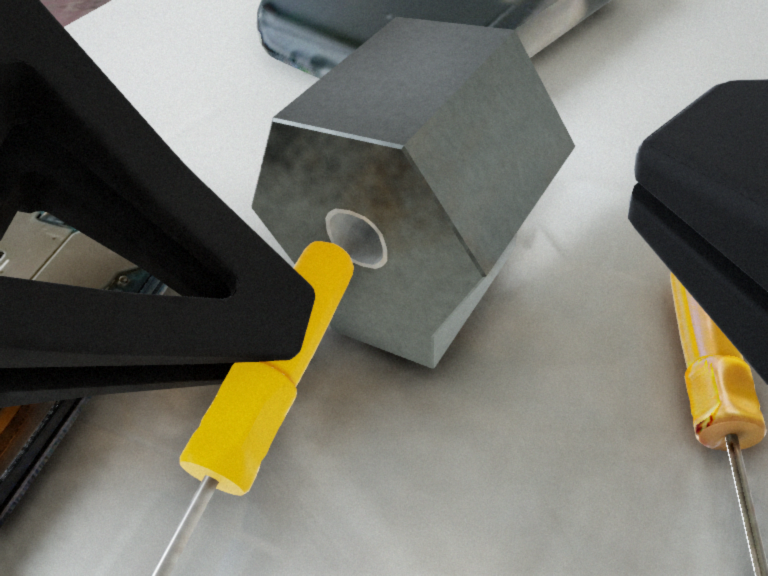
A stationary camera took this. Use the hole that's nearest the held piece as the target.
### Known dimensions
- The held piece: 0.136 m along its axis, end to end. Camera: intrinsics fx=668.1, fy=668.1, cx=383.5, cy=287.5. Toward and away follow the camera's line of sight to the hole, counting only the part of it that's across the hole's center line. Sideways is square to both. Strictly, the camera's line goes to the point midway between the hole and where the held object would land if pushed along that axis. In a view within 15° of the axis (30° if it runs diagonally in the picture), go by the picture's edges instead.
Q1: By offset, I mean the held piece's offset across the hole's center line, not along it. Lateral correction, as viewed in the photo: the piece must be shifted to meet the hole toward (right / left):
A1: Right
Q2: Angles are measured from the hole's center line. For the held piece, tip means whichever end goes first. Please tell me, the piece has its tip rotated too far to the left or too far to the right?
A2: Too far to the left.
